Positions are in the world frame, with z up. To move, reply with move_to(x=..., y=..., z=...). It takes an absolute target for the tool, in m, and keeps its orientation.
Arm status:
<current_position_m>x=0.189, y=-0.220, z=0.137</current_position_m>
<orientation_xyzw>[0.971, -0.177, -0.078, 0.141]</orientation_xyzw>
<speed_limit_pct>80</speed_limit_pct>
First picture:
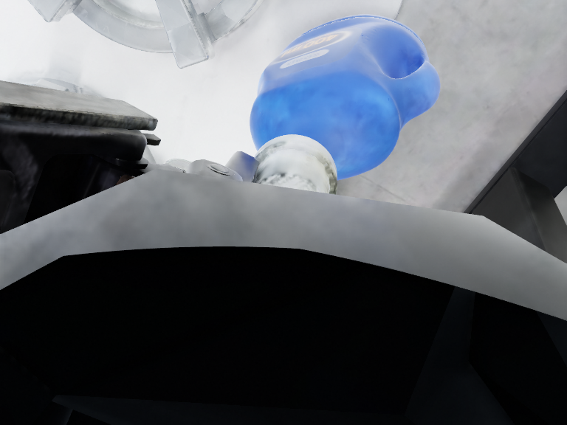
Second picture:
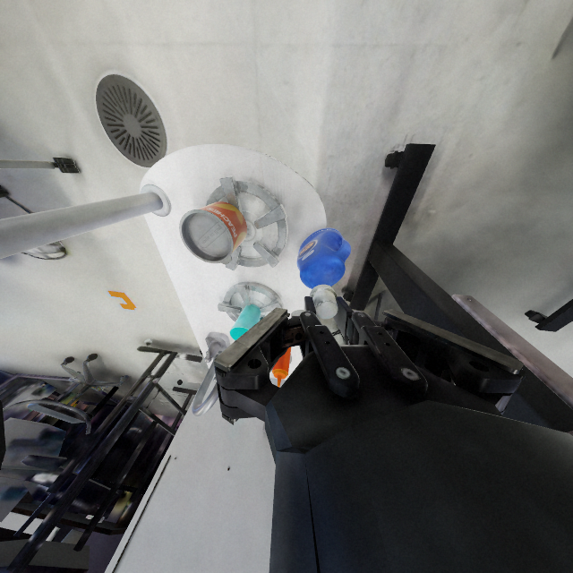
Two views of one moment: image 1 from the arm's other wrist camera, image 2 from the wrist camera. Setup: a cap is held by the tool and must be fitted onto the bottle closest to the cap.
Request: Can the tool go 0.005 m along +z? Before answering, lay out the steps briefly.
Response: Now at x=0.189, y=-0.220, z=0.137
Move by x=0.000, y=0.000, z=0.005
x: 0.189 + 0.000 = 0.189
y: -0.220 + 0.000 = -0.220
z: 0.137 + 0.005 = 0.142
So: move_to(x=0.189, y=-0.220, z=0.142)
